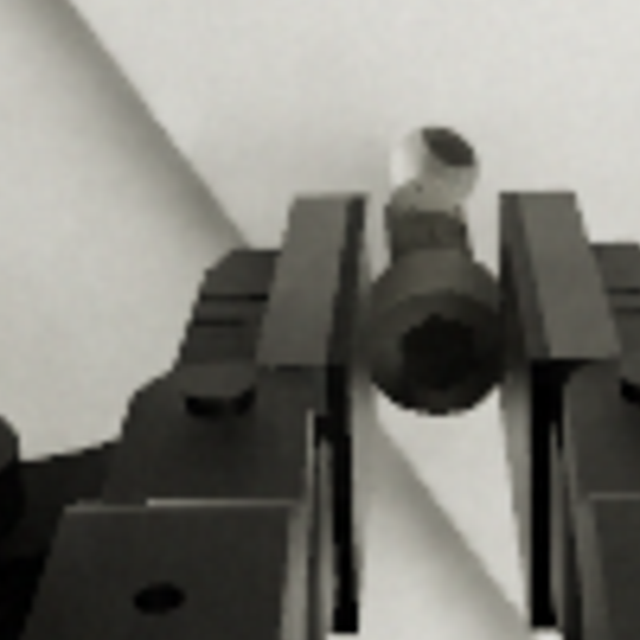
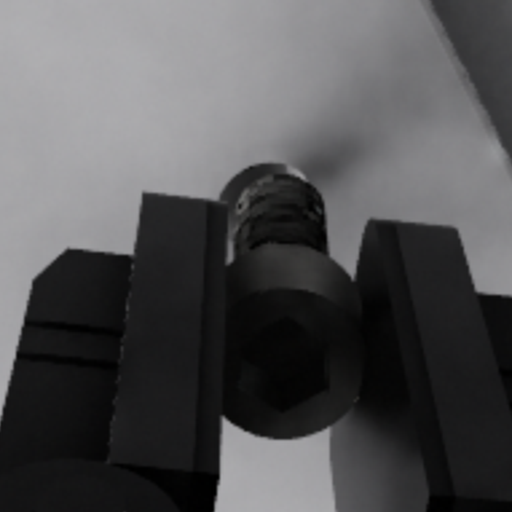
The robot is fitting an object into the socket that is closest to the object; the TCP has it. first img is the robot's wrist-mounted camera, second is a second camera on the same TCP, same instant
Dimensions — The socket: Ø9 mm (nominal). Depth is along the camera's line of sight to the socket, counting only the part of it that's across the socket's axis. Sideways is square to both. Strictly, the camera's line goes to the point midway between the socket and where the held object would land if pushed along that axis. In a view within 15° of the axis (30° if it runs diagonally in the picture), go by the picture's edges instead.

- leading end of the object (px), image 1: (426, 212)
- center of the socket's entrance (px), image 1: (434, 168)
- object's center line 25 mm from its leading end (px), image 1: (437, 336)
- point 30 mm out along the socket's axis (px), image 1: (360, 274)
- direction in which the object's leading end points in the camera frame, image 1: [-0.05, -0.39, 0.92]
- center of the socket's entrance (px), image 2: (265, 206)
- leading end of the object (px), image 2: (280, 212)
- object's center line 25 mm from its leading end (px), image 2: (283, 344)
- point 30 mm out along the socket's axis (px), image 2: (355, 401)
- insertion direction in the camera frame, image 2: [-0.28, -0.35, 0.89]
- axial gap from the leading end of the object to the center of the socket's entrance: 5.9 mm
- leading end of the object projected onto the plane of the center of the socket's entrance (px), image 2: (264, 180)
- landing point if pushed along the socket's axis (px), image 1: (438, 193)
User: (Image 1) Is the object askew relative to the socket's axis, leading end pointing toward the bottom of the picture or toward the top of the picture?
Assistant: up
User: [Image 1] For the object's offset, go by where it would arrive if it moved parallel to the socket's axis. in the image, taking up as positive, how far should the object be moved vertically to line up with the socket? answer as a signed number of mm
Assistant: +2.7 mm
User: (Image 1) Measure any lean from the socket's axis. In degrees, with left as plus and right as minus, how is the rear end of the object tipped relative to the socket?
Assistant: -15°
